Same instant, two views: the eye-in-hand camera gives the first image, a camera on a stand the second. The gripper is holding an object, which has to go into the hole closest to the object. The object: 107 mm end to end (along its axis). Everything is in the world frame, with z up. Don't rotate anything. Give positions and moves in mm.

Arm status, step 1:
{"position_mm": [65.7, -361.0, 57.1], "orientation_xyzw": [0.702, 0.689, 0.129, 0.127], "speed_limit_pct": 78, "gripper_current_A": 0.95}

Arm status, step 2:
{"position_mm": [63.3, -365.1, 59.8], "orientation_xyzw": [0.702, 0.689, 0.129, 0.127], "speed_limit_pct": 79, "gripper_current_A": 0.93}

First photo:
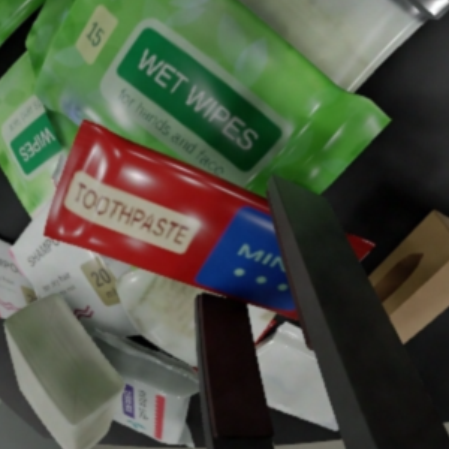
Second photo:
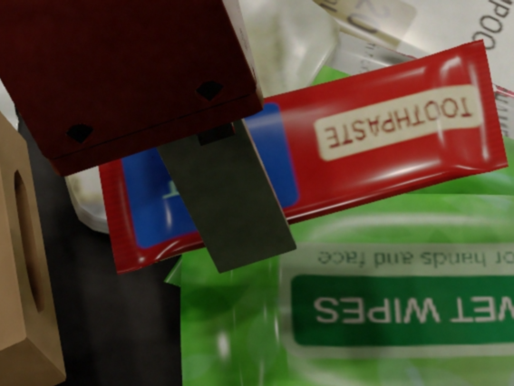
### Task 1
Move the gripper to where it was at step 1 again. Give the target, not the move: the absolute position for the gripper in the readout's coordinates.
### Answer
[65.7, -361.0, 57.1]

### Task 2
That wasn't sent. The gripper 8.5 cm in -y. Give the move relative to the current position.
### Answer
[0.0, -85.0, 0.0]

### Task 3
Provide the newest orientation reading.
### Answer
[0.702, 0.689, 0.129, 0.127]
